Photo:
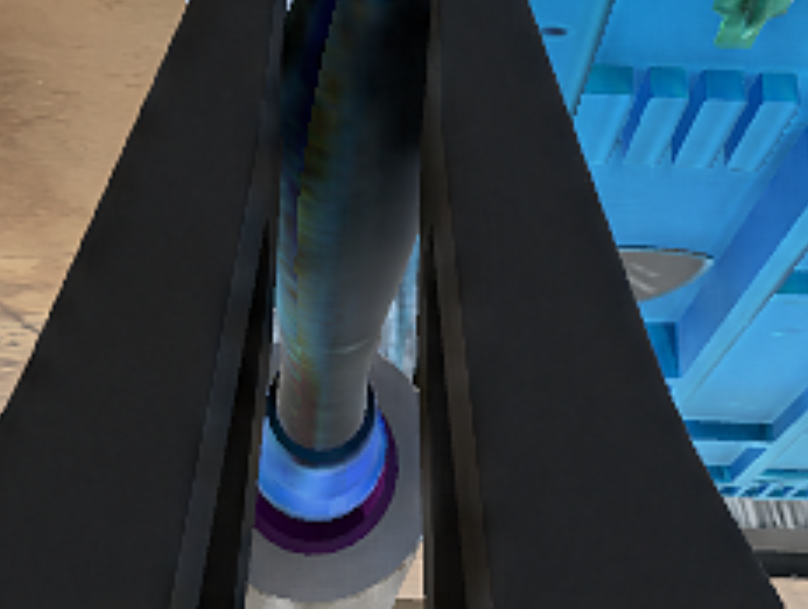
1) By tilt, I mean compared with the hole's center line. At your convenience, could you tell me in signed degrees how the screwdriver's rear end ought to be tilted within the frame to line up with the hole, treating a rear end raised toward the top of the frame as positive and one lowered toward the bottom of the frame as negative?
-5.9°

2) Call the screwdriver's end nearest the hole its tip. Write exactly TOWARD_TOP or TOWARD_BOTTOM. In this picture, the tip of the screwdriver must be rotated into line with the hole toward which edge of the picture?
TOWARD_TOP
